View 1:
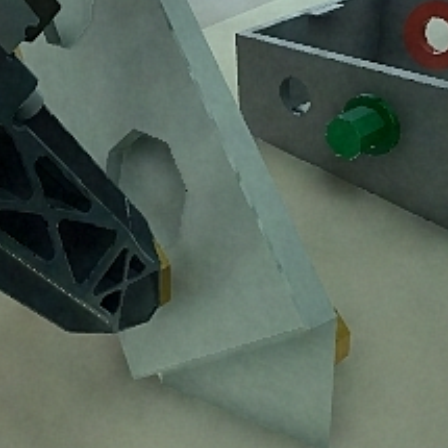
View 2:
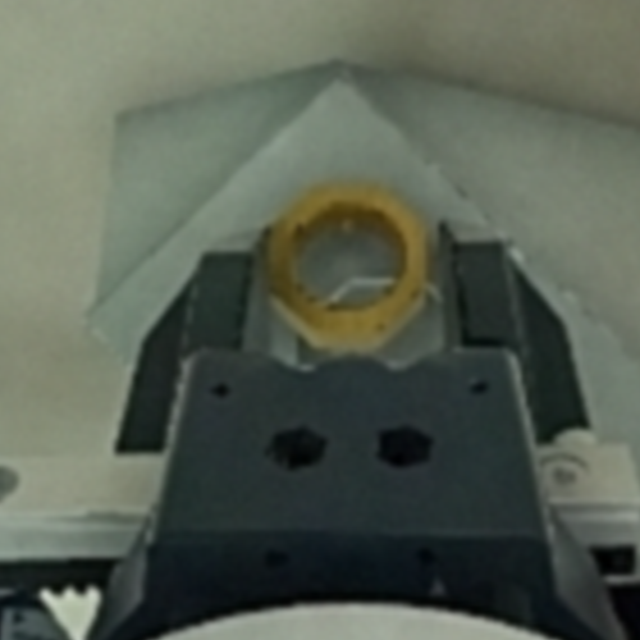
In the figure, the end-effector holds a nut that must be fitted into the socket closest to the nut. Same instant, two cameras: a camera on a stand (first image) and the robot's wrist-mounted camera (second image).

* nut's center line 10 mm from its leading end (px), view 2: (346, 255)
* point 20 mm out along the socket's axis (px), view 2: (393, 361)
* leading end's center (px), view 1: (135, 259)
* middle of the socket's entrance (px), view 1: (140, 192)
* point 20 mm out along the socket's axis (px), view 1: (81, 201)
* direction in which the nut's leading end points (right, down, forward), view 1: [0.77, -0.32, 0.55]
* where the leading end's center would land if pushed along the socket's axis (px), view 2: (348, 281)
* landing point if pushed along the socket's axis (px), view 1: (148, 256)
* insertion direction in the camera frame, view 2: [-0.02, 0.15, 0.99]
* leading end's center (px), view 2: (348, 277)
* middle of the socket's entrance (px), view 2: (388, 369)
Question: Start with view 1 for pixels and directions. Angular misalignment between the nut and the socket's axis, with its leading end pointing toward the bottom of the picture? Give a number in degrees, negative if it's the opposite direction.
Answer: -13
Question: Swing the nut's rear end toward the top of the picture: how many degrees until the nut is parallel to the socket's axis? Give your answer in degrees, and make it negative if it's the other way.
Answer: 13
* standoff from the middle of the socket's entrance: 4.7 mm
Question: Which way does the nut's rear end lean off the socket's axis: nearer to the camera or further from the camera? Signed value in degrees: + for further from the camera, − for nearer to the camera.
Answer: 6
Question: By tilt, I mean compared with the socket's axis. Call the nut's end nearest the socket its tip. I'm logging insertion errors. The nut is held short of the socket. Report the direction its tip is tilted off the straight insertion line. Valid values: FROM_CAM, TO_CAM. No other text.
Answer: TO_CAM
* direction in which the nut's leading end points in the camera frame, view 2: [0.01, 0.39, 0.92]
